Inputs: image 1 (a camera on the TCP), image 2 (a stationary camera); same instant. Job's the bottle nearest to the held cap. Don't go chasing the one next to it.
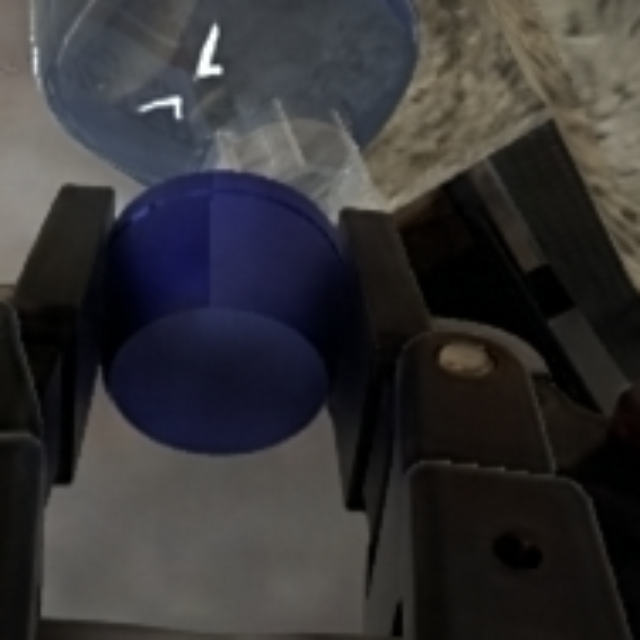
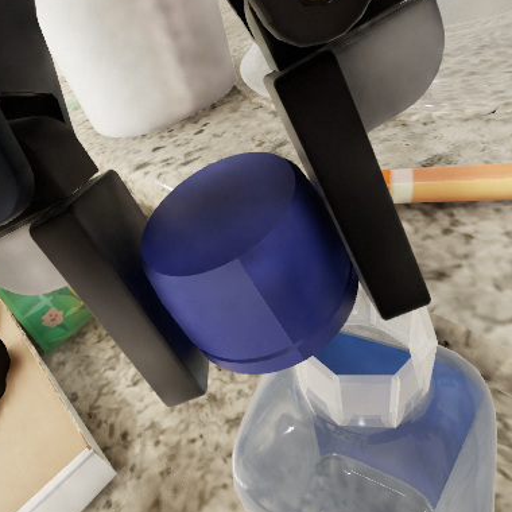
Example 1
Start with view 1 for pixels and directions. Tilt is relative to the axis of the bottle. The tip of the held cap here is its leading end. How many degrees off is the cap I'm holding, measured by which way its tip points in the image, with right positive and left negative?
11°

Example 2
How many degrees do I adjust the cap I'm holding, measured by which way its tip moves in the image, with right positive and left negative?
-11°

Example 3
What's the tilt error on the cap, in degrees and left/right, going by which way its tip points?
11° right

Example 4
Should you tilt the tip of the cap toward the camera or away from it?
toward

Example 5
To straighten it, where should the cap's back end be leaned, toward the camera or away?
It should be leaned away from the camera.

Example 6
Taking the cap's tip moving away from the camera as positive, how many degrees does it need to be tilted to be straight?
-5°

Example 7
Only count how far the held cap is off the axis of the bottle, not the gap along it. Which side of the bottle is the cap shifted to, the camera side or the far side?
The camera side, 8.6 mm.

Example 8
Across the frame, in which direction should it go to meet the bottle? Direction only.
right
